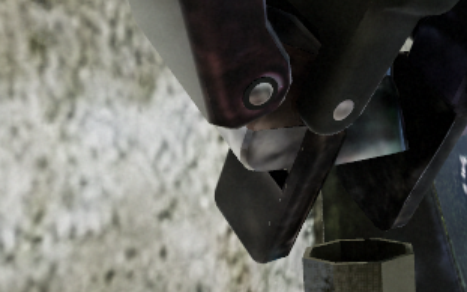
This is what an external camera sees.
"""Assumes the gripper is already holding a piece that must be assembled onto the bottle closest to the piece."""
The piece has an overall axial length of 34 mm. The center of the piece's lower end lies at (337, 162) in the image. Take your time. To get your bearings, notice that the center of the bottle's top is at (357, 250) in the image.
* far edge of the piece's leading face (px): (338, 160)
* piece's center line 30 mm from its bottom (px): (311, 23)
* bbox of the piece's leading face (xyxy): [266, 149, 408, 176]
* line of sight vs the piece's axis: 88 degrees
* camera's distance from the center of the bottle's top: 15.9 cm
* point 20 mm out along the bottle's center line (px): (353, 160)
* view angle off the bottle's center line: 77 degrees
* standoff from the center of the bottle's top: 19.9 mm
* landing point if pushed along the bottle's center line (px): (342, 253)
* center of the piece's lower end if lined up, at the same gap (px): (353, 160)
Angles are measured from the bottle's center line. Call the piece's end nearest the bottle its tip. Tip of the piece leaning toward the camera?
Yes
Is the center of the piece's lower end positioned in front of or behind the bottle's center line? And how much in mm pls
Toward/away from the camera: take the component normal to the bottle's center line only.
in front, 2.0 mm
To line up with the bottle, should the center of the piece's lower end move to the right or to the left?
right
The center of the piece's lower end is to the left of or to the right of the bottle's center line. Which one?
left
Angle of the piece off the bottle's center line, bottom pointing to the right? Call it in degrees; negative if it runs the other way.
8
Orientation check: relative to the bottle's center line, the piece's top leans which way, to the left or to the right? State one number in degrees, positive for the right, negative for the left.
-8
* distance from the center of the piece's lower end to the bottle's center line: 4.0 mm
